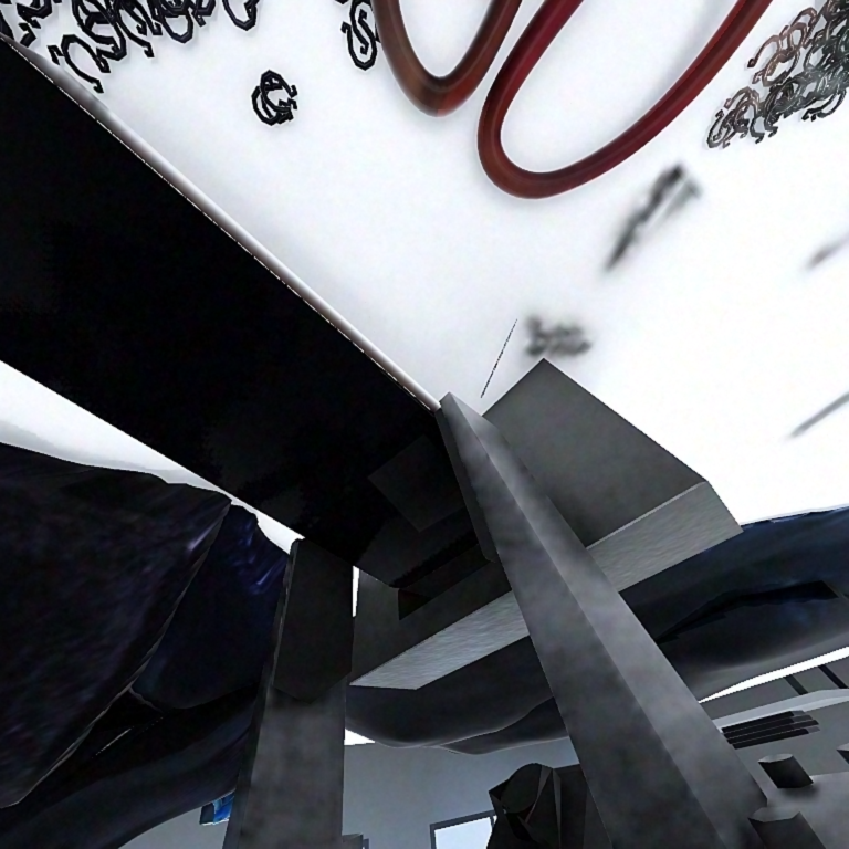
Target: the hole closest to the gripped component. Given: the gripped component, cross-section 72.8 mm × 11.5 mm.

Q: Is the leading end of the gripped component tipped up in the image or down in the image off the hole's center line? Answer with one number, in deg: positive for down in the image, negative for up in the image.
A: 10.3

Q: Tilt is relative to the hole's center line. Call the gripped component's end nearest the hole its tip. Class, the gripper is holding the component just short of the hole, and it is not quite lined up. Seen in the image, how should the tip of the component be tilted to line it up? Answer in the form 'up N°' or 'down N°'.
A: up 10.3°

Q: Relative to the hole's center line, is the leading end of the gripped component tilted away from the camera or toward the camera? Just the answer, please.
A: Toward

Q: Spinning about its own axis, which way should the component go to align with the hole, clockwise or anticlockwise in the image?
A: It should go anticlockwise.

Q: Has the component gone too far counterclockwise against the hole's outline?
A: No
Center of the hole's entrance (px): (455, 565)
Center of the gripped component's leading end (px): (459, 542)
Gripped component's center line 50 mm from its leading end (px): (359, 471)
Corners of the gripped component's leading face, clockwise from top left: (407, 565), (524, 487), (533, 511), (403, 590)
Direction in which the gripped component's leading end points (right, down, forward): [0.74, 0.62, 0.28]
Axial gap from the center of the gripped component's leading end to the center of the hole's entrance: 2.4 mm
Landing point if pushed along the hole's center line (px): (463, 544)
